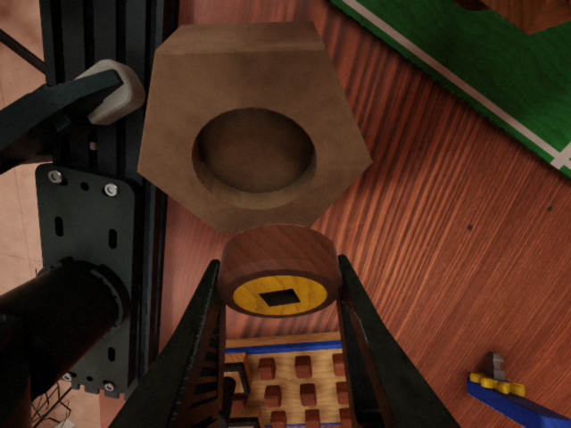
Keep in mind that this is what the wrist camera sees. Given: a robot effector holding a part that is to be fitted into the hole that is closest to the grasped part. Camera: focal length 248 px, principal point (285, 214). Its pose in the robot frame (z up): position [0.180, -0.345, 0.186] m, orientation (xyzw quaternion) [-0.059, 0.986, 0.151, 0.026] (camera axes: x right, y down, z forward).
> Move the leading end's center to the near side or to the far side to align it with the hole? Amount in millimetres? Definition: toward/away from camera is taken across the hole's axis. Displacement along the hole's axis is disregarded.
31.3 mm to the near side

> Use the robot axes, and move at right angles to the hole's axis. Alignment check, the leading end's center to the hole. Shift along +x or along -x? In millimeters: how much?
10.6 mm +x

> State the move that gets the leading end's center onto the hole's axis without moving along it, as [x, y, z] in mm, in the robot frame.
[10.6, -26.1, 17.3]

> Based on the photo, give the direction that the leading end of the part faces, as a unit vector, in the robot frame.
[0.15, -0.50, -0.85]

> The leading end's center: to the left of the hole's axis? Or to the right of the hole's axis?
Right

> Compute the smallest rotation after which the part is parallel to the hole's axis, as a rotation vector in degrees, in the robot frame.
[0, -1, 0]

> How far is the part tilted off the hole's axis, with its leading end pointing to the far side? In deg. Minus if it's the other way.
0

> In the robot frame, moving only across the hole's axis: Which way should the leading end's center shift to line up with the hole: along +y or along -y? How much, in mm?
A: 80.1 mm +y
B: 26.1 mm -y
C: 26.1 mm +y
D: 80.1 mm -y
B
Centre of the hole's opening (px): (255, 167)
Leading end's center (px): (279, 255)
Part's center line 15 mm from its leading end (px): (280, 286)
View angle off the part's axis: 58 degrees
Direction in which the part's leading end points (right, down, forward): [-0.03, -0.75, 0.66]
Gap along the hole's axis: 24.4 mm
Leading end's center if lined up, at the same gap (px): (253, 209)
